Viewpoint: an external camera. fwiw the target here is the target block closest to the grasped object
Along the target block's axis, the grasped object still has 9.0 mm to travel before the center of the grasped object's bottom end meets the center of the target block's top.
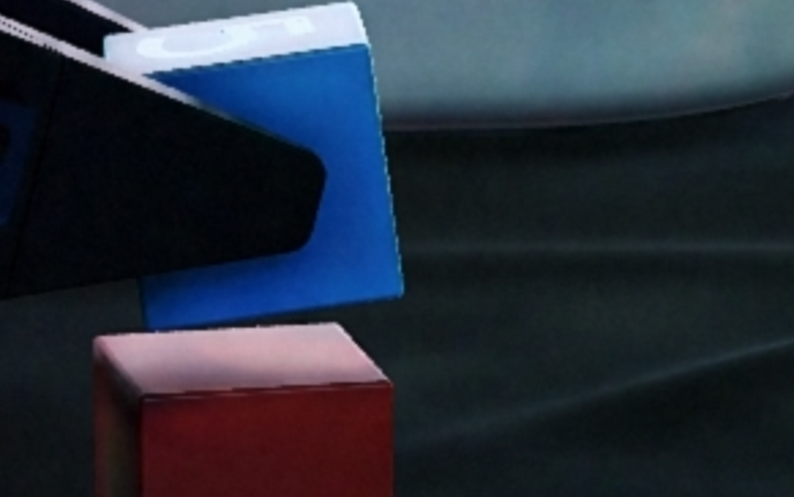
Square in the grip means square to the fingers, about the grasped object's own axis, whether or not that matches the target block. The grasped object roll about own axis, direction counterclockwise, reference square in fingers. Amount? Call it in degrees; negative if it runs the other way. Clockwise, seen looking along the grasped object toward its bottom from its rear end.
-1.6

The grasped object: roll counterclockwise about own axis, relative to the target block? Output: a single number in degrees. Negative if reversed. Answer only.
-9.3

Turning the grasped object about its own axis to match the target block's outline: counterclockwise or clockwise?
Counterclockwise

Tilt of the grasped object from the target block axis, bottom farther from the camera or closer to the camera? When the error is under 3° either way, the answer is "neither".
neither

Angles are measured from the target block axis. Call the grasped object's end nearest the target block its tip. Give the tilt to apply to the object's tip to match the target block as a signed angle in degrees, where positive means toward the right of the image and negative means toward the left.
-7.9°

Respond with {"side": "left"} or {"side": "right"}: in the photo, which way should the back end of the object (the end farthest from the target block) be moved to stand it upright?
{"side": "right"}

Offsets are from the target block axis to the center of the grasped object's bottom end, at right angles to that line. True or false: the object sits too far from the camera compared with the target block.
False

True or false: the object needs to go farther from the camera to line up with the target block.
True

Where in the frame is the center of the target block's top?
[241, 357]

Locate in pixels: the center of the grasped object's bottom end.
[269, 289]

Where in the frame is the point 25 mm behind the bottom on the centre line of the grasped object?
[239, 79]

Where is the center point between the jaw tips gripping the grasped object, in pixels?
[303, 182]

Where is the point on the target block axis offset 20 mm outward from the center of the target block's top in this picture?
[240, 190]

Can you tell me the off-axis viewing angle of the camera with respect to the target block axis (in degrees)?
75.6°

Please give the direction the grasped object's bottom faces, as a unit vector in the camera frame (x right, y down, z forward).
[0.12, 0.96, 0.25]

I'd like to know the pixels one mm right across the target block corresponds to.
8.6

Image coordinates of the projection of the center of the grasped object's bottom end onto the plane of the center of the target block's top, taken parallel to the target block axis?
[269, 364]

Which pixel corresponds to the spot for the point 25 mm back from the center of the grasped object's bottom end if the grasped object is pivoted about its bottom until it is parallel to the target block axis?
[269, 79]
